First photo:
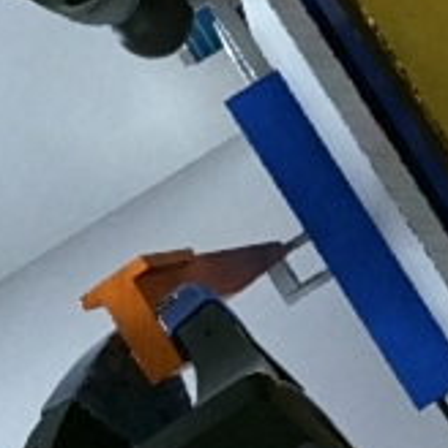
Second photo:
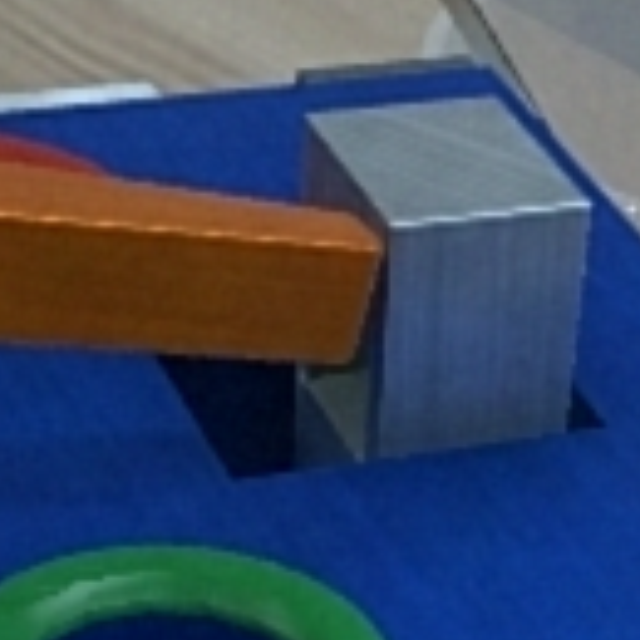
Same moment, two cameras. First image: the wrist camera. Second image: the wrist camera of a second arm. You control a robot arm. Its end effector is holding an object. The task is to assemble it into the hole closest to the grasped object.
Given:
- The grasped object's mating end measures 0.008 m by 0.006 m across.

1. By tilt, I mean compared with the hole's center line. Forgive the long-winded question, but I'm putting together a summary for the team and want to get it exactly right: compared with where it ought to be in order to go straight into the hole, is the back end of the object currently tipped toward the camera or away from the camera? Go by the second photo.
Toward
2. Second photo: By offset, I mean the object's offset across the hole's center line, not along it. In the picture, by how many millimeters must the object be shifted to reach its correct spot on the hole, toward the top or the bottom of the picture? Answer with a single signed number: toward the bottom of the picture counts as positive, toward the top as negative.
+2.9 mm
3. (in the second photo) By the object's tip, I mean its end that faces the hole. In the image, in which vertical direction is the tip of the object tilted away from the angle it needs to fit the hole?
Down
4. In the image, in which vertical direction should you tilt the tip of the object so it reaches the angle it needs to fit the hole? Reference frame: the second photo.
Up
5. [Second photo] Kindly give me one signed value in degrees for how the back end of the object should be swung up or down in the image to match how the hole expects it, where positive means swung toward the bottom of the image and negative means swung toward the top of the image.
+9°
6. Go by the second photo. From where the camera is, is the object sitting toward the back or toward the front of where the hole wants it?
front
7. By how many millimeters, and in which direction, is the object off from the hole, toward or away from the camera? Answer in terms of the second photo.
9.5 mm toward the camera
